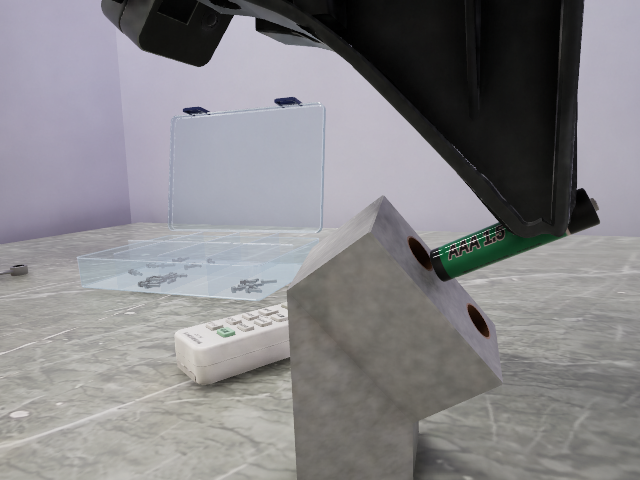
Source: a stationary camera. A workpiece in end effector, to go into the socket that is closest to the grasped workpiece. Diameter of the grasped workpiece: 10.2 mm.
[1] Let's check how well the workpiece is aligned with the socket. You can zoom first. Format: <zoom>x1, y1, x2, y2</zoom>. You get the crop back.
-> <zoom>380, 180, 560, 360</zoom>
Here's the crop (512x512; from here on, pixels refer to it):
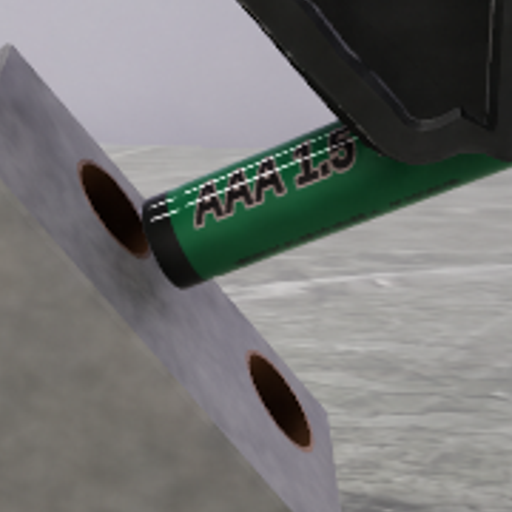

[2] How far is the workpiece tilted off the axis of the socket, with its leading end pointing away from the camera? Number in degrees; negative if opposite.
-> -2

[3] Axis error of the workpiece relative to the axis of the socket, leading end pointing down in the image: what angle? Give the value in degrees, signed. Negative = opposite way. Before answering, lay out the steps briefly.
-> Leading end at (159, 246)
20 mm back along its center line: (347, 172)
If it were straight, that would be at (329, 142)
The difference has a component of 35.6 px down in the image
At about 10.49 px/mm, that's 35.6 / 10.49 = 3.4 mm
Its back end leans asin(3.4 / 20) = 10° that way, so its leading end points up in the image
Answer: -10

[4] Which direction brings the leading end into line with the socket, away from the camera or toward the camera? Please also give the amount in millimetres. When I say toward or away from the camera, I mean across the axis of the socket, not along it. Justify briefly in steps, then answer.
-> Leading end at (159, 246), socket at (114, 208)
Gap along the axis ≈ 3.2 mm
Pushed straight in, it lands at (134, 261)
Its miss has a component of 12.9 px toward the camera
Scale that way ≈ 3.07 px/mm
Offset = 12.9 / 3.07 = 4.2 mm
Answer: Away, 4.2 mm
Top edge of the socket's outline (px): (85, 163)
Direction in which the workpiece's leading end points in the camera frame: [-0.80, 0.39, 0.46]
